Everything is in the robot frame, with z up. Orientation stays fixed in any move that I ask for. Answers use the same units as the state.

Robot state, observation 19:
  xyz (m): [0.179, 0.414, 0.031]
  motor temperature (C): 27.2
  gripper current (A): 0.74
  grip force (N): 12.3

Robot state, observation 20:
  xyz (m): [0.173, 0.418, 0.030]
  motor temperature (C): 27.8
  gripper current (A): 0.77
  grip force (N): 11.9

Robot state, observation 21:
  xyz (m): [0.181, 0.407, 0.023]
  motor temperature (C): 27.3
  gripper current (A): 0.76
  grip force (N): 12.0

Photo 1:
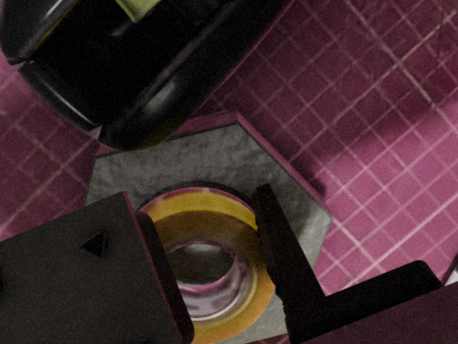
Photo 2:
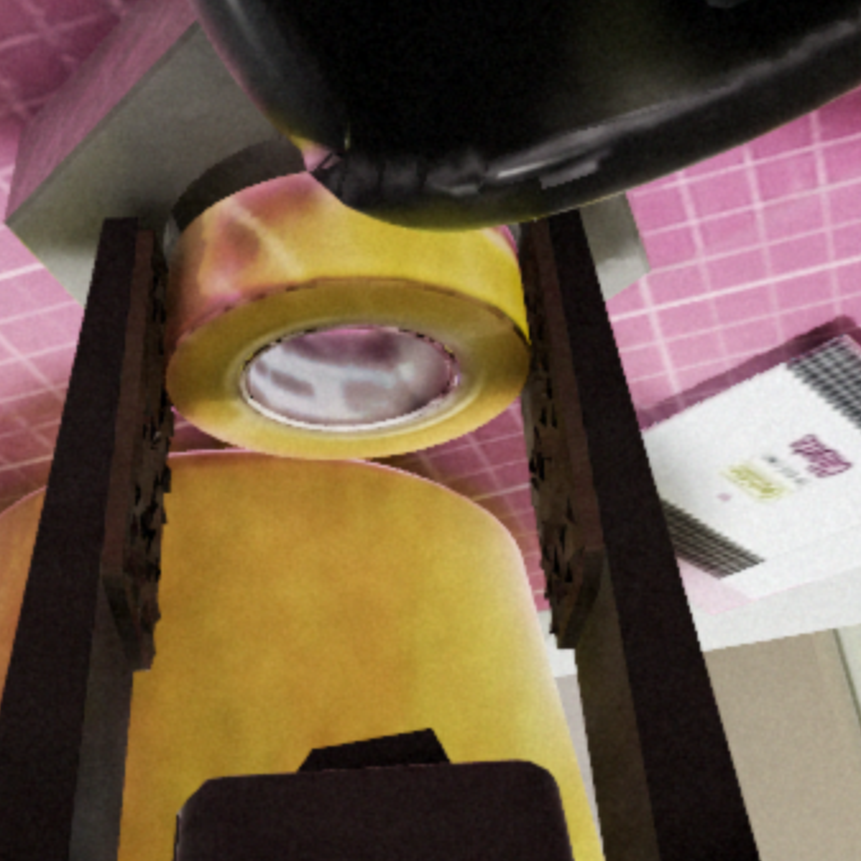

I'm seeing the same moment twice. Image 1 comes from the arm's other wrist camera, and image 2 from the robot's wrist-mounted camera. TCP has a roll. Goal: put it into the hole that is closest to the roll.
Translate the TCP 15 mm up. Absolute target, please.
[0.181, 0.407, 0.038]

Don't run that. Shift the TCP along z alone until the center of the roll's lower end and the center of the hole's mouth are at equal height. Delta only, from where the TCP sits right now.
[0.000, 0.000, -0.005]

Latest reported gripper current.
0.76 A

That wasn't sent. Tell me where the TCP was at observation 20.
[0.173, 0.418, 0.030]
